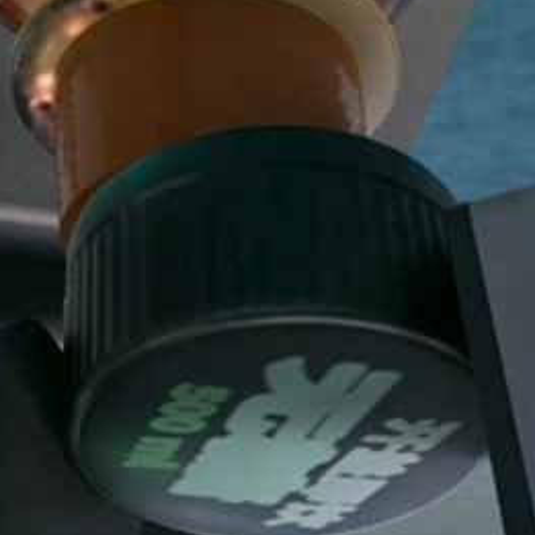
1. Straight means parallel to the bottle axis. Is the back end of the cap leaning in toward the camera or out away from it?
toward
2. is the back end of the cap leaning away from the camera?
no
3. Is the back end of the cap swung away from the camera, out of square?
No
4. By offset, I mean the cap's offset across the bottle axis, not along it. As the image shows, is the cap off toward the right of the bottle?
Yes
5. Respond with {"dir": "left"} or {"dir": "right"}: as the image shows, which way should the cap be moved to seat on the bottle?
{"dir": "left"}
